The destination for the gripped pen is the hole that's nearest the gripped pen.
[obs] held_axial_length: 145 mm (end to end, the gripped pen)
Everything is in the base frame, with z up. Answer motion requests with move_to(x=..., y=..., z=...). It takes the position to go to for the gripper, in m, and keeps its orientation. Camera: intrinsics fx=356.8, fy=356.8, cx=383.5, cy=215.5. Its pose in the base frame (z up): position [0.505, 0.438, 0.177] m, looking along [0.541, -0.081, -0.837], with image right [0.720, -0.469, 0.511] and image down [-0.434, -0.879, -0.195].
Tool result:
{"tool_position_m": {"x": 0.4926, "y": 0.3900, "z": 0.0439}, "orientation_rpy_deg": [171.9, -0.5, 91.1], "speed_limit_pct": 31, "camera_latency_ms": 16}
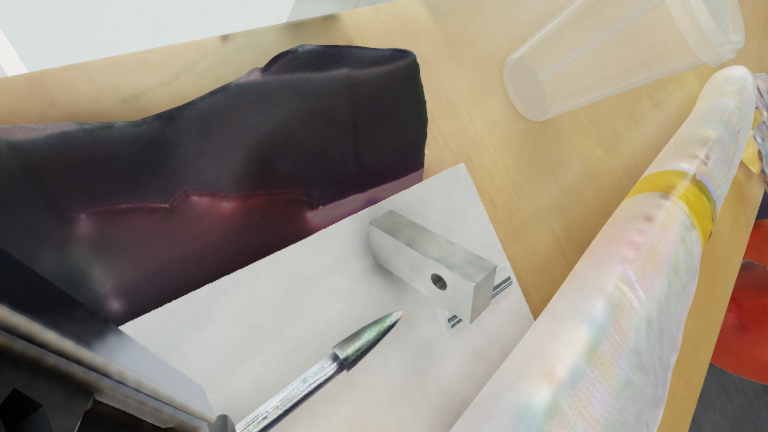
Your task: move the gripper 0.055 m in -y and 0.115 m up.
move_to(x=0.4926, y=0.3350, z=0.1589)
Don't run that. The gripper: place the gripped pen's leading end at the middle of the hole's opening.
move_to(x=0.5120, y=0.3911, z=0.0475)
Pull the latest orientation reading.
[171.9, -0.5, 91.1]
